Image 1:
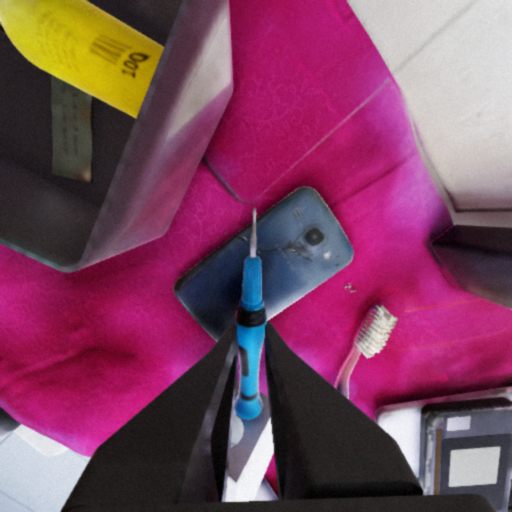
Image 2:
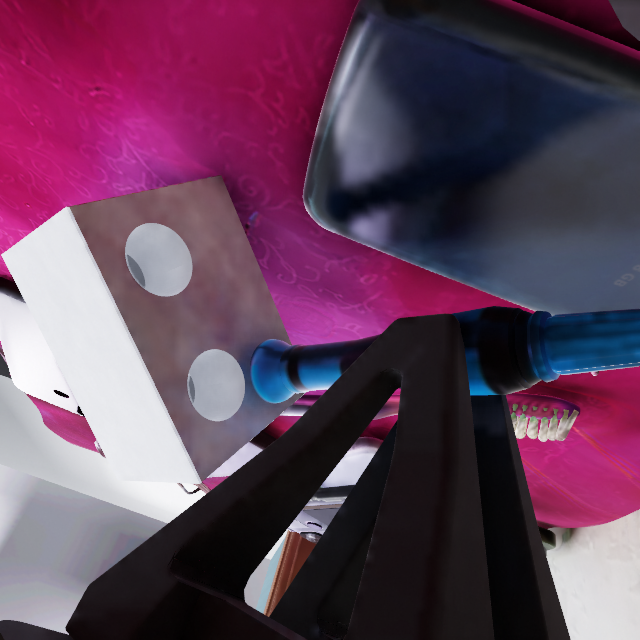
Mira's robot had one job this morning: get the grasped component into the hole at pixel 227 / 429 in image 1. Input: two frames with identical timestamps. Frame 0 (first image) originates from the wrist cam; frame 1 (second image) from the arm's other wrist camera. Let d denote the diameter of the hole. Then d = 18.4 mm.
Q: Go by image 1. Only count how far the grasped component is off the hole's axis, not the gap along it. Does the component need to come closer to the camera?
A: Yes.
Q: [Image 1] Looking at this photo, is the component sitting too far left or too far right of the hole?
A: It's sitting too far right.
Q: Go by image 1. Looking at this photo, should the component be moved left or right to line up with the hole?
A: It should be moved left.
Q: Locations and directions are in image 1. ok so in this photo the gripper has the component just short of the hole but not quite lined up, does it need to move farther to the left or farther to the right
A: farther to the left
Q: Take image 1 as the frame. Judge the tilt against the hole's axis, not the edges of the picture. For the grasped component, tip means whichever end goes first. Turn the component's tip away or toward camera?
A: toward
